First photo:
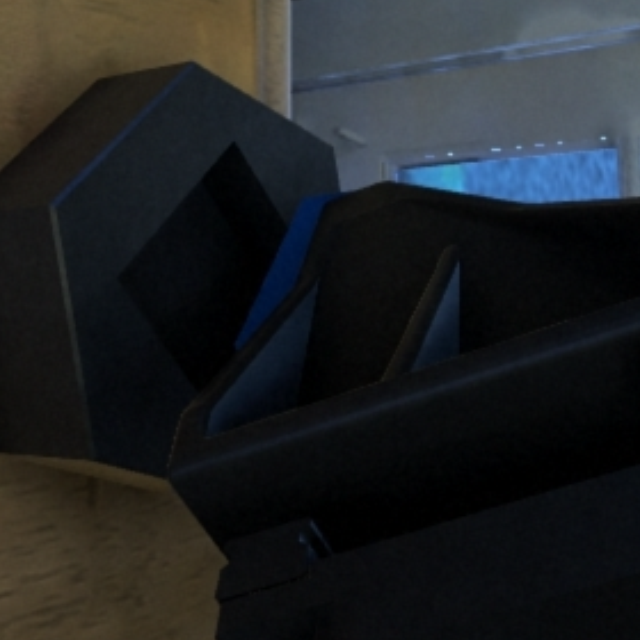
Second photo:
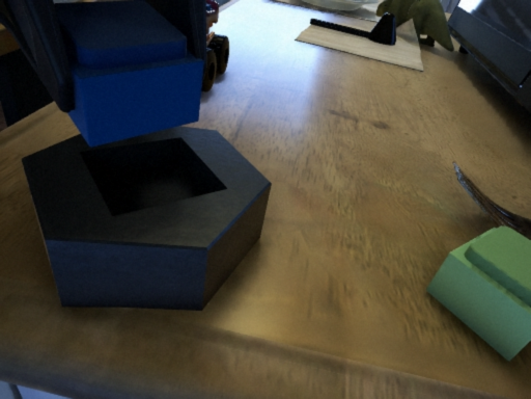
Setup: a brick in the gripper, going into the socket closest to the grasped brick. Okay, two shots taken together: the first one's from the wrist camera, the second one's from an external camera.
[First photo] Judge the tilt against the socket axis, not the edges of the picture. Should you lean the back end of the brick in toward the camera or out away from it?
toward

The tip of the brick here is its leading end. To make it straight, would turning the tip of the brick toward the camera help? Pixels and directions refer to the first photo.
No

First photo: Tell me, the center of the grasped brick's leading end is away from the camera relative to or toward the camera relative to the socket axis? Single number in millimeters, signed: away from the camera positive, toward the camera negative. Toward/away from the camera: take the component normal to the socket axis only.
-1

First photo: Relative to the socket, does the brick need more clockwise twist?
Yes.

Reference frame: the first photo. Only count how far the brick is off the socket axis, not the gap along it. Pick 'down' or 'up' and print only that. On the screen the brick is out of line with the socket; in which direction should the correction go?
up
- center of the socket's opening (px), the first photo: (230,283)
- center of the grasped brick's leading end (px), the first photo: (314,333)
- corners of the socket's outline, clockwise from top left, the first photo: (234,140), (324,288), (225,432), (115,276)
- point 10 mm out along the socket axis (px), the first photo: (271,281)
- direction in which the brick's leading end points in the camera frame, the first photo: [-0.88, 0.15, 0.44]
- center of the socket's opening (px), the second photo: (152,170)
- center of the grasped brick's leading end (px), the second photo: (124,103)
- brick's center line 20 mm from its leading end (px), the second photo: (119,37)
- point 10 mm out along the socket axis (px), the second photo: (152,143)
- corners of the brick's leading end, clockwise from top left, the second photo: (48,85), (150,70), (198,121), (89,148)
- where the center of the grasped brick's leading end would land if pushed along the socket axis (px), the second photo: (128,162)
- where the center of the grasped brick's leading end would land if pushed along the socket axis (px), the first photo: (225,333)
